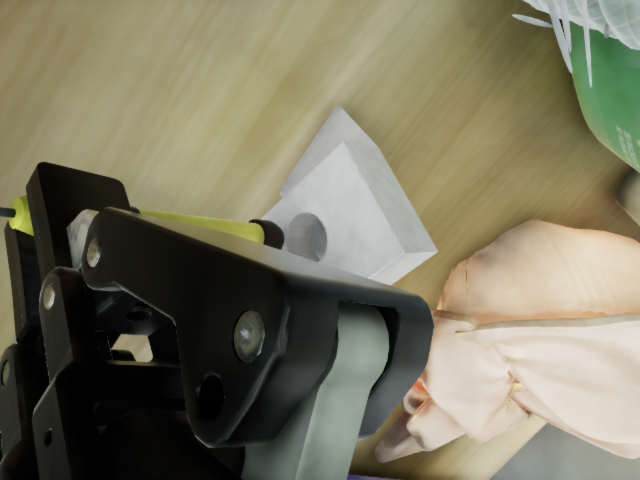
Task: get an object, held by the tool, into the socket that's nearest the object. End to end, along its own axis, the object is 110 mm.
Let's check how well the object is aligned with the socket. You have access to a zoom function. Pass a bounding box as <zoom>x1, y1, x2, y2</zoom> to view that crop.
<zoom>190, 160, 380, 350</zoom>
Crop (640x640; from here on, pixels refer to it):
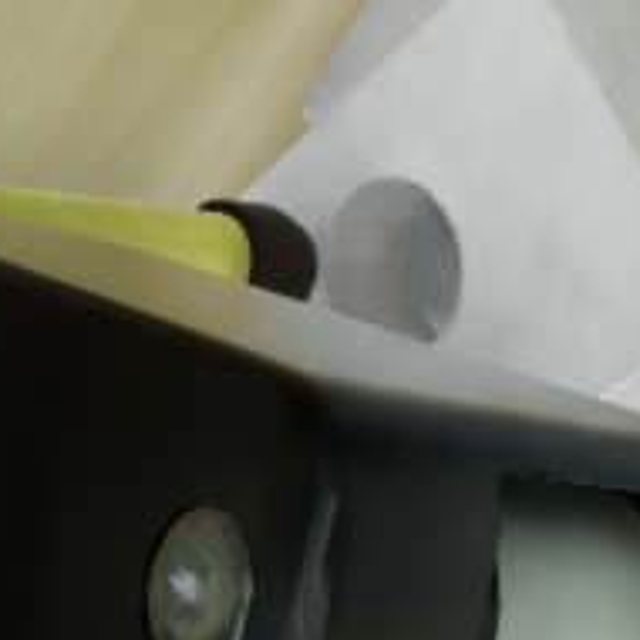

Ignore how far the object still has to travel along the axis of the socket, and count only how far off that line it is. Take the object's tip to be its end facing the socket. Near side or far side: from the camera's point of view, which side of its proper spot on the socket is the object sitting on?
Far side

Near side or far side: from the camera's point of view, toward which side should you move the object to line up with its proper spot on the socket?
Near side

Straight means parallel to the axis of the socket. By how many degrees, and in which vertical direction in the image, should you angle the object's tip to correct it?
7° up

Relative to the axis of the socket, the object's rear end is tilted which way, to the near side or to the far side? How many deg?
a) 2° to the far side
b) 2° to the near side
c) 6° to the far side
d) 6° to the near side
b

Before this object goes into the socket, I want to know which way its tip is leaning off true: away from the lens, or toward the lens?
Away from the lens

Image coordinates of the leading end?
(279, 267)

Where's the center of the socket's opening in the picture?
(391, 268)

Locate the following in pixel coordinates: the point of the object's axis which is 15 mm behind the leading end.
(174, 250)

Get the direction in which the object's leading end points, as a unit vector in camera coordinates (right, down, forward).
[0.60, 0.10, 0.79]

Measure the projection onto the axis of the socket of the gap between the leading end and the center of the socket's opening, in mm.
5.8

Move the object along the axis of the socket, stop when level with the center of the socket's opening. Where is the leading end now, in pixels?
(319, 266)

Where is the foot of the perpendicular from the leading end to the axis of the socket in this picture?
(352, 268)
